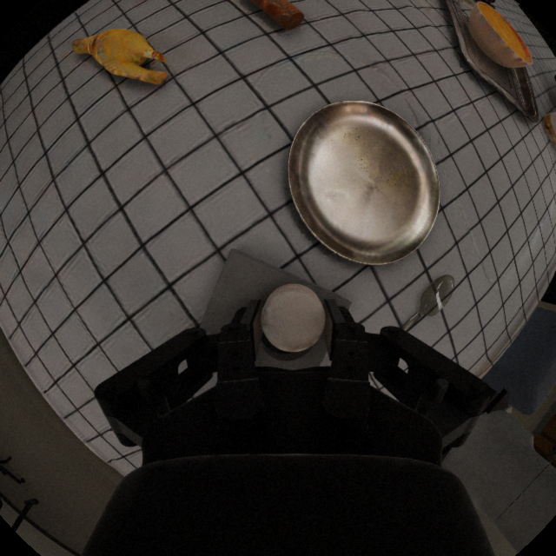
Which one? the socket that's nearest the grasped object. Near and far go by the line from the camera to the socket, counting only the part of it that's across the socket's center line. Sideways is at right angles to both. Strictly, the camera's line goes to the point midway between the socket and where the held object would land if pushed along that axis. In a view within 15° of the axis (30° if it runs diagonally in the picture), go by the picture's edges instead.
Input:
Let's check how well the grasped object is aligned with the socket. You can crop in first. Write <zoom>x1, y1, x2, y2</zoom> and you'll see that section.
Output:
<zoom>200, 200, 380, 380</zoom>
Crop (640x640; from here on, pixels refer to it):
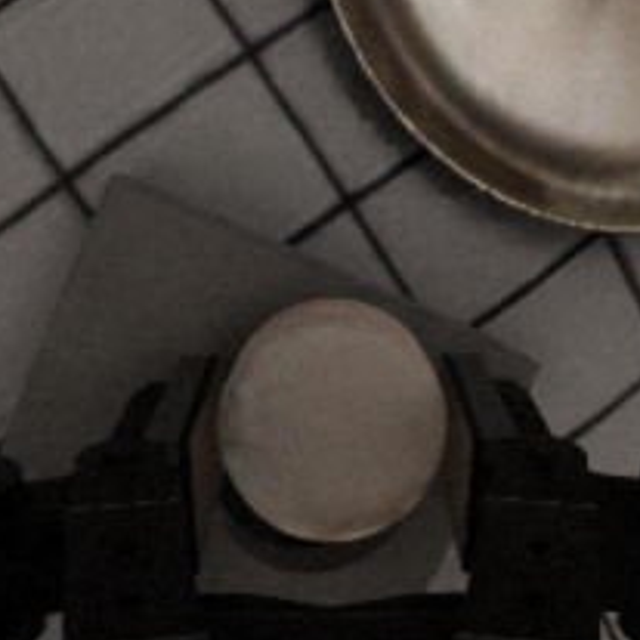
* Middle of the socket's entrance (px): x=315, y=475
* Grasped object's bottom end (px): x=331, y=404
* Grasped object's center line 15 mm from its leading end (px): x=331, y=428
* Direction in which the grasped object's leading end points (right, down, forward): [0.06, -0.12, 0.99]
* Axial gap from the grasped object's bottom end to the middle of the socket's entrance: 8 mm
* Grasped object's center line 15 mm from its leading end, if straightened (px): x=346, y=430
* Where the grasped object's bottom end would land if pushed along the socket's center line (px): x=325, y=393
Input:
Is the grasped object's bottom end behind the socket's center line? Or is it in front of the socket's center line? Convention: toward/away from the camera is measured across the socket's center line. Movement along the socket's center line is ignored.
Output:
In front
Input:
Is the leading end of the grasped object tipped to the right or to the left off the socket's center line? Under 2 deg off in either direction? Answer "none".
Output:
Right
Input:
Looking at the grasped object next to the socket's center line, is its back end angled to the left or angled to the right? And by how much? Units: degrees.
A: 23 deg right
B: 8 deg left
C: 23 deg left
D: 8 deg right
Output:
B
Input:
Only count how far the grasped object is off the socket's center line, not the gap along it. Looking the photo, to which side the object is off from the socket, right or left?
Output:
Right
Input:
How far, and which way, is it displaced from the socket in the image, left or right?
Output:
8 mm right
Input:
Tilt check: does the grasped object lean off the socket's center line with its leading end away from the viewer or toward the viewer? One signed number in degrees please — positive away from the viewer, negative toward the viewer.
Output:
5
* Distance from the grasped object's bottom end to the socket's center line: 17 mm
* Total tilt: 9 deg
